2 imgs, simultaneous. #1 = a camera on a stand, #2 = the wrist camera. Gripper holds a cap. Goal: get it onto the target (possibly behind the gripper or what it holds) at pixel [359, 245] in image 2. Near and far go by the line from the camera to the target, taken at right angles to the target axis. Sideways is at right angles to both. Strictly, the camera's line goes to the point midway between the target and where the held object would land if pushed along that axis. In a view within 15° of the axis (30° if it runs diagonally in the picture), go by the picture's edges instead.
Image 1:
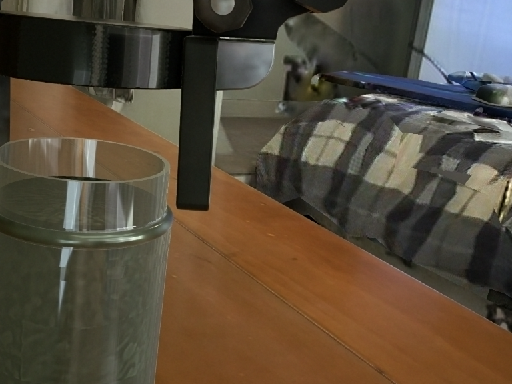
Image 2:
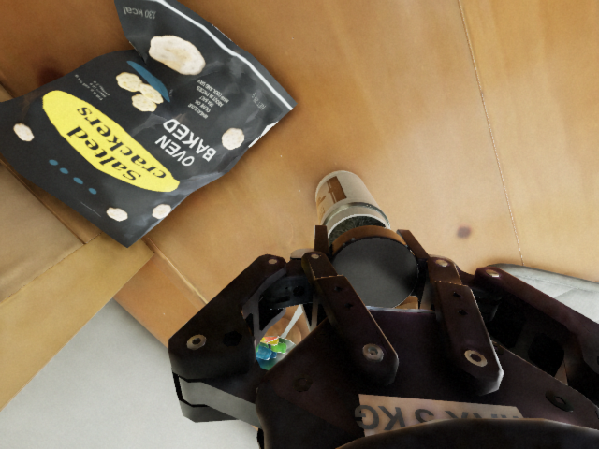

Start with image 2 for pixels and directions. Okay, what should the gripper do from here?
Tilt the cap's rear end 3 degrees farther from the camera, pivoting on its leading end. Then slide it straight on.
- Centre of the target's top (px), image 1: x=83, y=157
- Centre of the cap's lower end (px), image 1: x=90, y=76
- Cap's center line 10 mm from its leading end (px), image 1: x=93, y=30
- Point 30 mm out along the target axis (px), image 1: x=91, y=25
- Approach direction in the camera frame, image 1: [-0.12, 0.95, 0.27]
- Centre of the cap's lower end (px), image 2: x=366, y=264
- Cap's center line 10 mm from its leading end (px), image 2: x=370, y=275
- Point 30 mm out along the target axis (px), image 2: x=370, y=276
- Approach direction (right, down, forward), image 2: [0.01, -0.44, 0.90]
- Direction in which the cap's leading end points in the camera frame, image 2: [0.04, -0.39, 0.92]
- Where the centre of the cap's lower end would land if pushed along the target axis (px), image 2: x=360, y=246
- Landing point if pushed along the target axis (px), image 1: x=85, y=158
